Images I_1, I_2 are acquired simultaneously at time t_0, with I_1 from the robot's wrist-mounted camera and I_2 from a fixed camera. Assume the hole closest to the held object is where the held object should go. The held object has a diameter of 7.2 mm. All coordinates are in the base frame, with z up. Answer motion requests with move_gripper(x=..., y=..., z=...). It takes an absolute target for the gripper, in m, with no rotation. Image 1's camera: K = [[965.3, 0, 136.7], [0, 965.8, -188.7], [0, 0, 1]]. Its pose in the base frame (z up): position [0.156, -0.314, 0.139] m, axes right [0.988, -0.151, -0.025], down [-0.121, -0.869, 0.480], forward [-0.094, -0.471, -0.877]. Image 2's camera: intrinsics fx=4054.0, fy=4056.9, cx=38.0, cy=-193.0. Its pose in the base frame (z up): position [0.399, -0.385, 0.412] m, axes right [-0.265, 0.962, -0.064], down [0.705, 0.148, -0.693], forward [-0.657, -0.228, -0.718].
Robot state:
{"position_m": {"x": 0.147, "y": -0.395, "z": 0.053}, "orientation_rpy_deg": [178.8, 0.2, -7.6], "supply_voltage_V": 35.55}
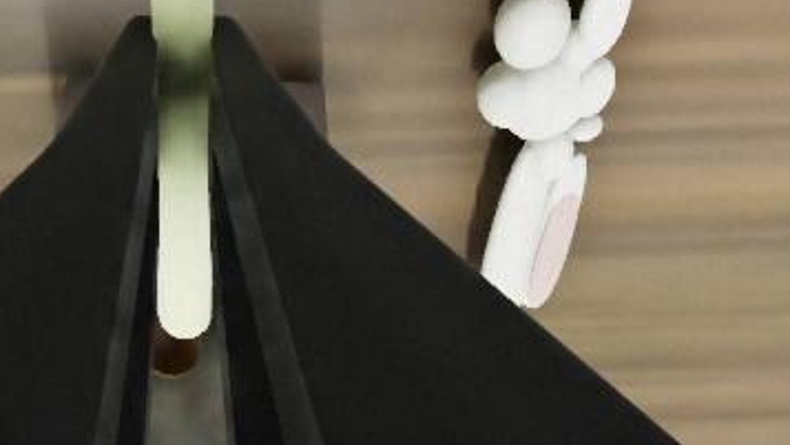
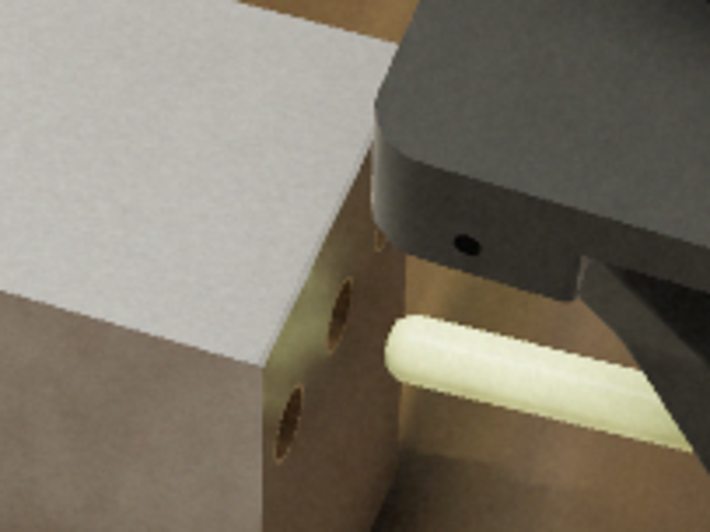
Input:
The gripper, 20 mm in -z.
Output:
move_gripper(x=0.147, y=-0.395, z=0.033)
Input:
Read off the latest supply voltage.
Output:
35.55 V
